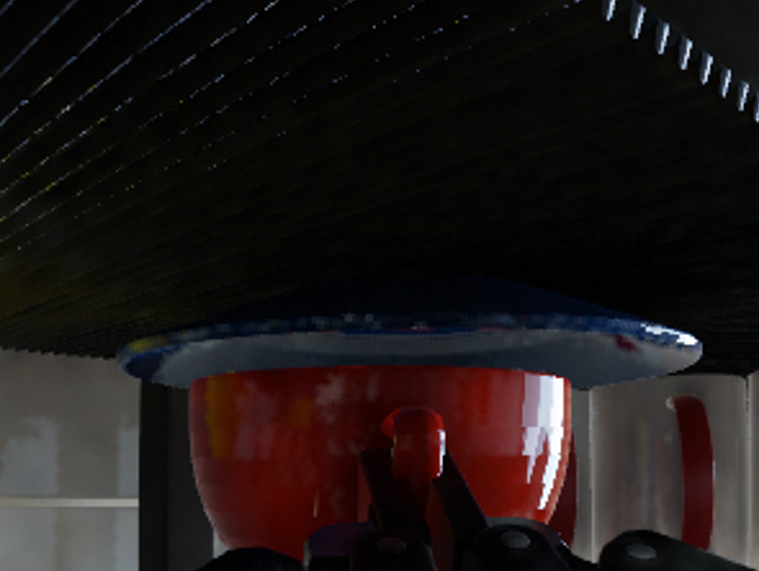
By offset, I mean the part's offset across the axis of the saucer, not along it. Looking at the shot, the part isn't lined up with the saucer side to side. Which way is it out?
Left
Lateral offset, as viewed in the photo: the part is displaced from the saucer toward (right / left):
Left
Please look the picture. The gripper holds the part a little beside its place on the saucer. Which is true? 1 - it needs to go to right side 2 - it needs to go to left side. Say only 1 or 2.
1
